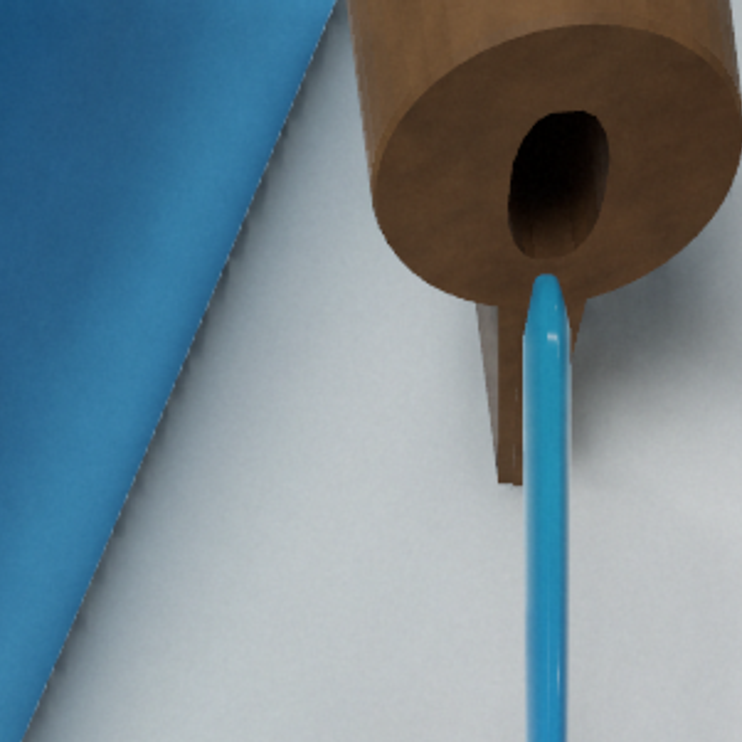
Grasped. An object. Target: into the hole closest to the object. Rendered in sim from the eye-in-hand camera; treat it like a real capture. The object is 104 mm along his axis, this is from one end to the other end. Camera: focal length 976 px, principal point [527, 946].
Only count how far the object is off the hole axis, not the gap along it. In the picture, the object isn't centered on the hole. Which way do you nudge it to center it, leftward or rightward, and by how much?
Rightward, 2 mm

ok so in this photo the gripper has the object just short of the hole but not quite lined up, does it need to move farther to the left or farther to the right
farther to the right

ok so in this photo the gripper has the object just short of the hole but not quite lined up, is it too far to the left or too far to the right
too far to the left

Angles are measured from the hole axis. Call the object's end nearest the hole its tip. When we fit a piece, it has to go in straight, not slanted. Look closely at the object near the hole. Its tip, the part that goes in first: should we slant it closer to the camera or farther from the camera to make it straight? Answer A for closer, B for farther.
B

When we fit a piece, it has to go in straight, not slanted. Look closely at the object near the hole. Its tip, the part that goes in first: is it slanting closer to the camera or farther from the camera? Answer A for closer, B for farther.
A

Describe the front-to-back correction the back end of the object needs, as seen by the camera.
Leaning toward the camera

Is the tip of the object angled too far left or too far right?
Too far right

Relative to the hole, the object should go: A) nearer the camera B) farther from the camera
B

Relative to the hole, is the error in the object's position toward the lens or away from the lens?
Toward the lens

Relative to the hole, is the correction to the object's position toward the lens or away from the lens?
Away from the lens
